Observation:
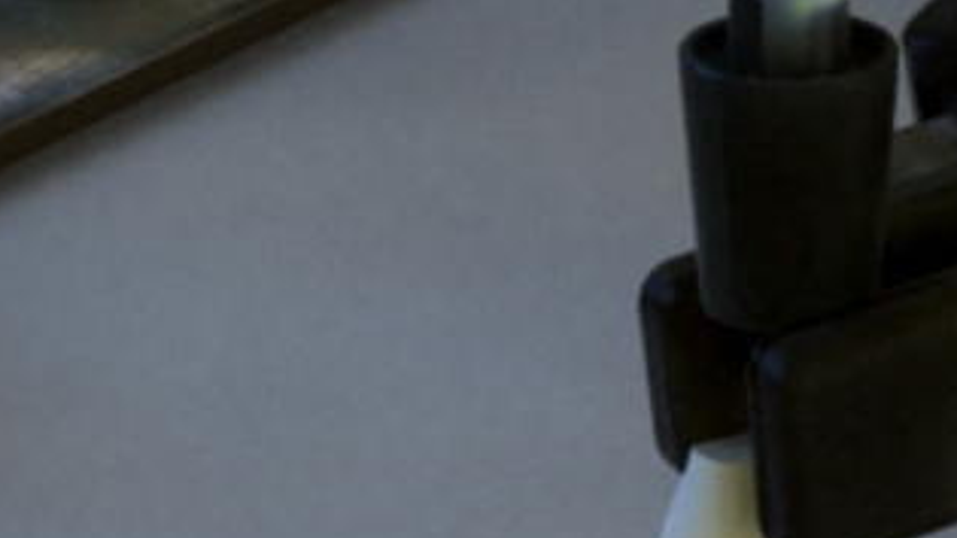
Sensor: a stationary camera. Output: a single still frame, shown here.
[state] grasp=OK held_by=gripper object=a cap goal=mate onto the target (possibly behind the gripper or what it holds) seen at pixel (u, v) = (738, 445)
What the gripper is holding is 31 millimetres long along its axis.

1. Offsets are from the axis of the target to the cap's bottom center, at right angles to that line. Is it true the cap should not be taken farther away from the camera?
No
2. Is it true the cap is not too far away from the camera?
Yes
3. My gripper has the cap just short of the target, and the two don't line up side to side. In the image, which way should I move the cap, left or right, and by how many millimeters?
Left, 5 mm
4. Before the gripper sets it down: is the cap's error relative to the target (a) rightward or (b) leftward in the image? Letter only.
a
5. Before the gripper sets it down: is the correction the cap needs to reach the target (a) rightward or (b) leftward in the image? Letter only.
b
